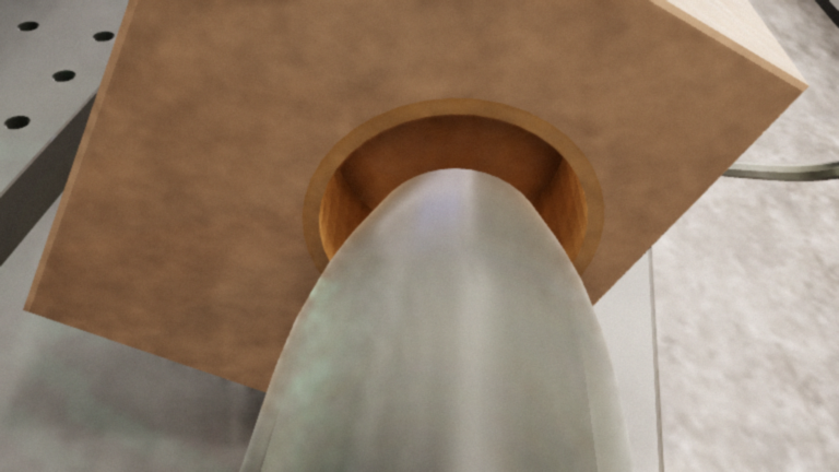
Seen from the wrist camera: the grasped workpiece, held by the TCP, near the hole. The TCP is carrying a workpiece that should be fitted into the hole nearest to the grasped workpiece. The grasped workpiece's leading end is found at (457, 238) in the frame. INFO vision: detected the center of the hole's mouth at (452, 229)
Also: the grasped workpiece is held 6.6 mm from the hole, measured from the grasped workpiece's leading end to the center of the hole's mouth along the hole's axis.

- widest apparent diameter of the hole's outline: 268 px
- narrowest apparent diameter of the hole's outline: 207 px
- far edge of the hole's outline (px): (456, 322)
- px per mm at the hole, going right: 6.4
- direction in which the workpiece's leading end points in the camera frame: [0.08, -0.55, 0.83]
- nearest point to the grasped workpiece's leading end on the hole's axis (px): (453, 257)
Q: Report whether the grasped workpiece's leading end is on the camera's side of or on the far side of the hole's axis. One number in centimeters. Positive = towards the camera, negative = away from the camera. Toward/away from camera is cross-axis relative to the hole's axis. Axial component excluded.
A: 0.37
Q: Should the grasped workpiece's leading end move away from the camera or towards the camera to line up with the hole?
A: away
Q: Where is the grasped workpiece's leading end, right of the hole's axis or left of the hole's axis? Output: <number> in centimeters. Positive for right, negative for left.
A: 0.06
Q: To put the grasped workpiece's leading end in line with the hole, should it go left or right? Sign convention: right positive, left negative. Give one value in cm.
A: -0.06
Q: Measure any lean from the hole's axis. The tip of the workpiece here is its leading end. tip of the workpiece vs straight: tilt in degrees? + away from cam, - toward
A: +7°
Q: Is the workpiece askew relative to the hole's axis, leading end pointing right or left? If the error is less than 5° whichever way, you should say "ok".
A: ok
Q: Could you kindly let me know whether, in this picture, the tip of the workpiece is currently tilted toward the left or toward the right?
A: The tip is tilted toward the right.
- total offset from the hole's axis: 0.38 cm
